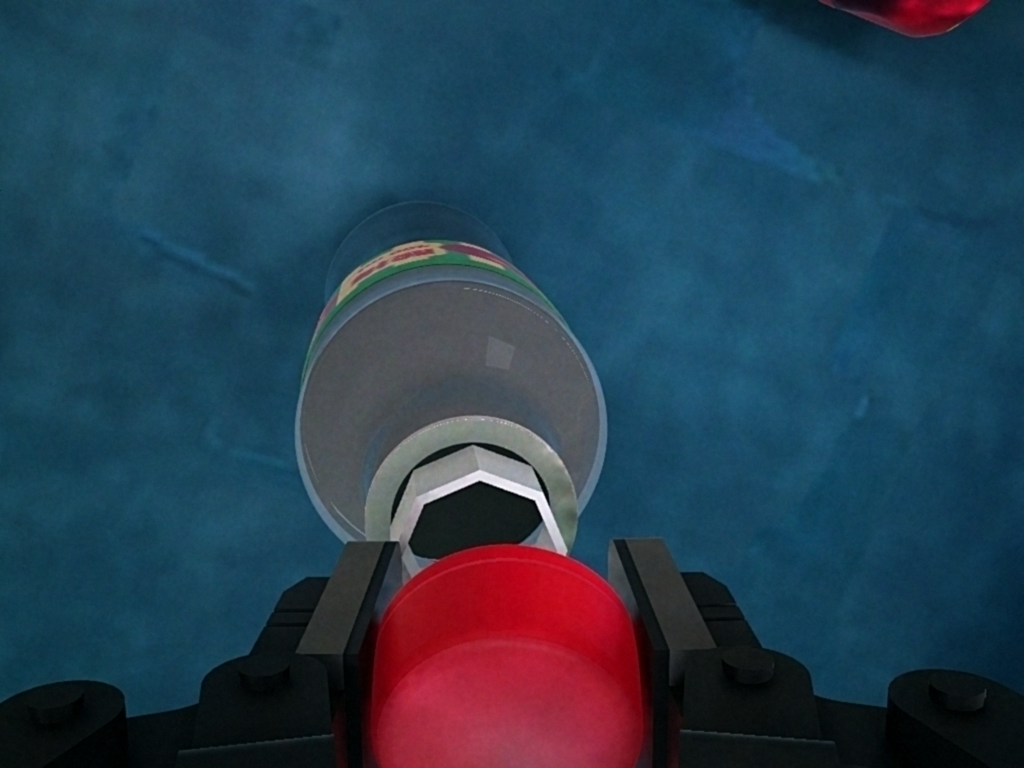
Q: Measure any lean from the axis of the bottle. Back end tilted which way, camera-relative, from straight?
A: Away from the camera.

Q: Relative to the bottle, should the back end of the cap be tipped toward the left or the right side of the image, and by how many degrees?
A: Toward the right side, 8 degrees
